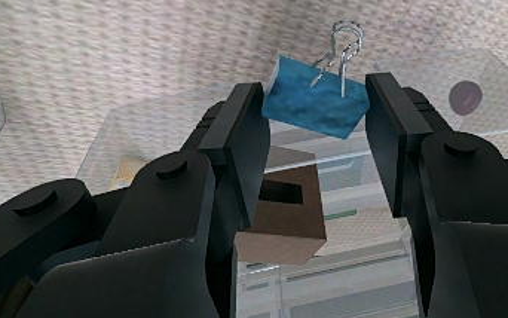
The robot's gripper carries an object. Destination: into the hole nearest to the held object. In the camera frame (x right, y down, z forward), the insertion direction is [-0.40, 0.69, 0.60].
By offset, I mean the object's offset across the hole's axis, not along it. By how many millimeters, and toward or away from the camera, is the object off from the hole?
20 mm toward the camera.
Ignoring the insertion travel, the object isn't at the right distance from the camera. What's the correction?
Move it farther from the camera.
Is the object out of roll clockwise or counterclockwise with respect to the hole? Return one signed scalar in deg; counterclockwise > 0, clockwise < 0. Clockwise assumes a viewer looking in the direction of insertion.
-4
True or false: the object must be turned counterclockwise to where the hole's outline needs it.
True
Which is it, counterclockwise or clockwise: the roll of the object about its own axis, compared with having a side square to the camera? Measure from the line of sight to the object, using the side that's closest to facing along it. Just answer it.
Counterclockwise
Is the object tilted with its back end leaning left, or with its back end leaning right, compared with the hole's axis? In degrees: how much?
0 degrees
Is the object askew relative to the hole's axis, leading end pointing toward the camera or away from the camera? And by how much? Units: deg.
0 degrees
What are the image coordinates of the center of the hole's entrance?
(274,190)
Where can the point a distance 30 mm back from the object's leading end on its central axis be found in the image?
(348,40)
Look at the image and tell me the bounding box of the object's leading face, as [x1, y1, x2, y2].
[259, 97, 345, 141]
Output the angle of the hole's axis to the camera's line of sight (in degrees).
37 degrees
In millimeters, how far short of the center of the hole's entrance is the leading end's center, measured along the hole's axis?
66 mm
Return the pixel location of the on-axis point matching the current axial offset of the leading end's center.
(329,95)
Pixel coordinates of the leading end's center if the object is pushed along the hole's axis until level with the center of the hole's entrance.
(249,219)
